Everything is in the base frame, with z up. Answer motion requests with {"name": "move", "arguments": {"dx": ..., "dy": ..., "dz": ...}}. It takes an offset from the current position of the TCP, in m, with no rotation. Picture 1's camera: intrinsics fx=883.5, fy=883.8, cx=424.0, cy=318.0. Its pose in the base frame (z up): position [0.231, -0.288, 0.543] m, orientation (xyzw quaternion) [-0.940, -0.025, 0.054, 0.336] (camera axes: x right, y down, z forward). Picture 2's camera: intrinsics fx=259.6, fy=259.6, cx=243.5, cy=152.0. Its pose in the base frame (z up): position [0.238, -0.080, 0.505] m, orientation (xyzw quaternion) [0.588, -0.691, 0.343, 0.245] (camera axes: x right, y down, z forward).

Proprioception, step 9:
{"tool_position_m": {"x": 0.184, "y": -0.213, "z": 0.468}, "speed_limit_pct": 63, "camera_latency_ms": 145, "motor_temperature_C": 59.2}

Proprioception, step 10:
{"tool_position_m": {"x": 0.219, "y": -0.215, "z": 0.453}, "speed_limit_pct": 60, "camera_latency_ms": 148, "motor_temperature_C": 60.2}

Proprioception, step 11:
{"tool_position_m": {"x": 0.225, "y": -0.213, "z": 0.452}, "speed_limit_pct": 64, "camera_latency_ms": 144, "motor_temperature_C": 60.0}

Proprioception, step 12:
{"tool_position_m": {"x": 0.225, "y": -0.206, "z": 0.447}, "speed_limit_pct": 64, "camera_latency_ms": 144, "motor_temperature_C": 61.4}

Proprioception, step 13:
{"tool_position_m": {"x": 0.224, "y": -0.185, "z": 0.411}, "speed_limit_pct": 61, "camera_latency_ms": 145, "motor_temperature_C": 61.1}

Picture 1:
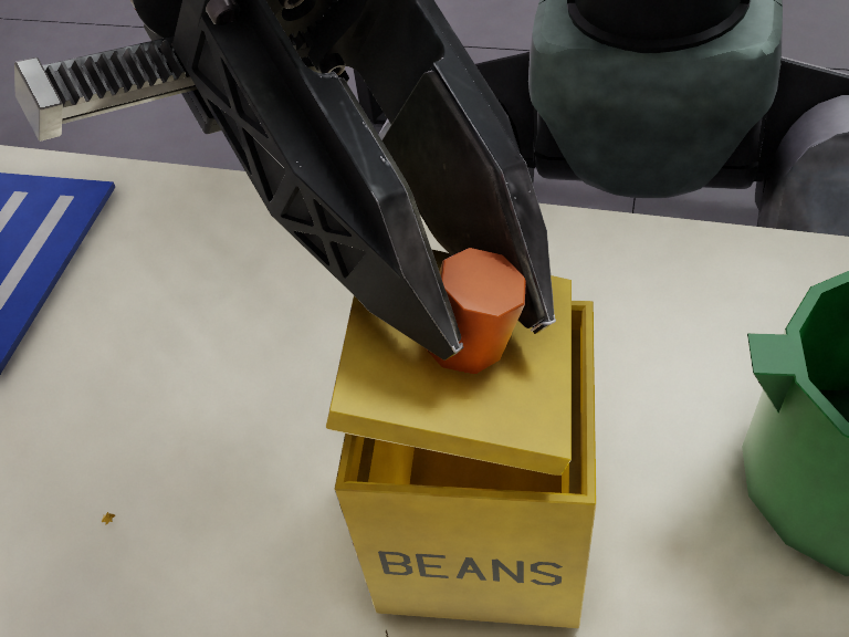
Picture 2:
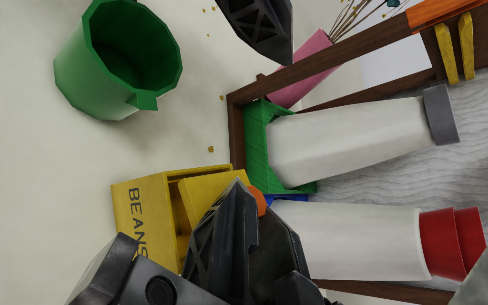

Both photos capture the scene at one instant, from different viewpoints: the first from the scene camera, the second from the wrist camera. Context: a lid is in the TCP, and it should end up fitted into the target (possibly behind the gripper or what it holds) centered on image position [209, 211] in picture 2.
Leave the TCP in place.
{"name": "move", "arguments": {"dx": 0.000, "dy": 0.000, "dz": 0.000}}
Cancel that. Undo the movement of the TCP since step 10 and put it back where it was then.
{"name": "move", "arguments": {"dx": -0.005, "dy": -0.030, "dz": 0.042}}
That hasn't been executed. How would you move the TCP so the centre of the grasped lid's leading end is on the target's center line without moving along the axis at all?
{"name": "move", "arguments": {"dx": 0.003, "dy": 0.001, "dz": 0.000}}
